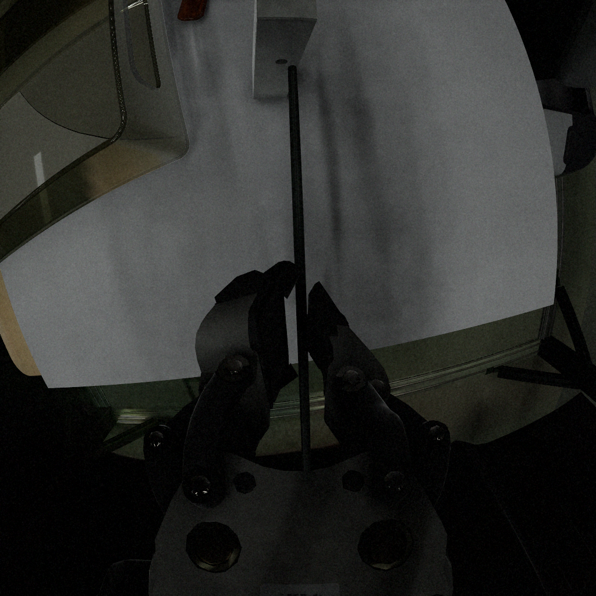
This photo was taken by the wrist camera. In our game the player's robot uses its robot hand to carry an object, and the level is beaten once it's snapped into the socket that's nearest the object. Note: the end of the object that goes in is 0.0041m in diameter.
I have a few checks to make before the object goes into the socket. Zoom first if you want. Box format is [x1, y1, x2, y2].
[240, 30, 340, 130]
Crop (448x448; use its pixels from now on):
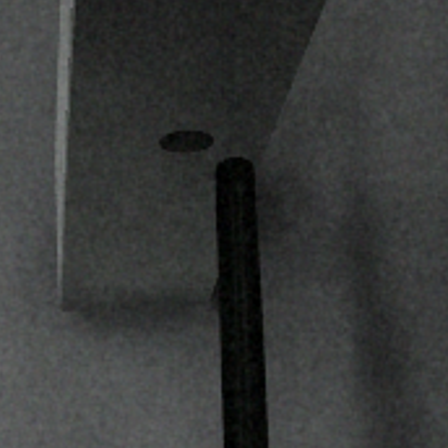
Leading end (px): (234, 160)
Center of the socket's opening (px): (186, 141)
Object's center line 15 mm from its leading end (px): (240, 293)
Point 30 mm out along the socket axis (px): (198, 411)
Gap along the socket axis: 4 mm
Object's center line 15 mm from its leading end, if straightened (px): (241, 294)
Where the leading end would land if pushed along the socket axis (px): (233, 130)
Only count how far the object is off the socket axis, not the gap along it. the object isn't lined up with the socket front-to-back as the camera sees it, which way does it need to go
back, away from the camera
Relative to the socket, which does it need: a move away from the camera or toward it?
away
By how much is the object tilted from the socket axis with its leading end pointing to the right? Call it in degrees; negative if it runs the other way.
+1
